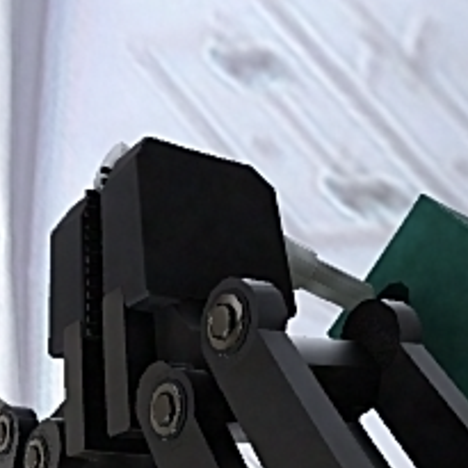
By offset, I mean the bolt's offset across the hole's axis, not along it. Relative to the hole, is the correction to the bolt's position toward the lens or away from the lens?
Toward the lens
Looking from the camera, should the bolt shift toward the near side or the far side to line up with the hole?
Near side
